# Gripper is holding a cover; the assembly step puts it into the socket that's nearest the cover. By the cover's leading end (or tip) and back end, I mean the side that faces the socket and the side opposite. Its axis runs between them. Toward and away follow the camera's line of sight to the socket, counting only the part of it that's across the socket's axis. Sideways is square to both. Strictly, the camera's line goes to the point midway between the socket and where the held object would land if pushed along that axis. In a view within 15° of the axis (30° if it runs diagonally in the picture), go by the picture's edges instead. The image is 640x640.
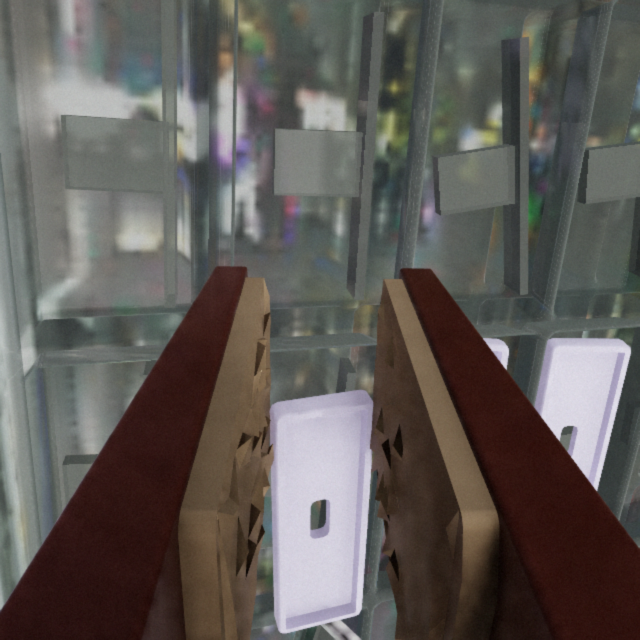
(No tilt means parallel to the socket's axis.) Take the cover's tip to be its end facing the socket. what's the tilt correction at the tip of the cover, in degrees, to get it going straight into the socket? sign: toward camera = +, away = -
-5°
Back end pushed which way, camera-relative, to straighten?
Toward the camera.
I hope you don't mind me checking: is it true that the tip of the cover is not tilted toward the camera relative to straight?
No
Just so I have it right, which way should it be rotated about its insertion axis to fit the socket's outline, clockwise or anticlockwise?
Clockwise
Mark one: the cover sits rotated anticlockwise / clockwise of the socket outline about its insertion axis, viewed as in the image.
anticlockwise
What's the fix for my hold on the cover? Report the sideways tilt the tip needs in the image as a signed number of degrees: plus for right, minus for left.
-4°
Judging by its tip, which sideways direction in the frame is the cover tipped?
Right
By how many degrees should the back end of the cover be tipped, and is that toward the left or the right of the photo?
4°, toward the right.
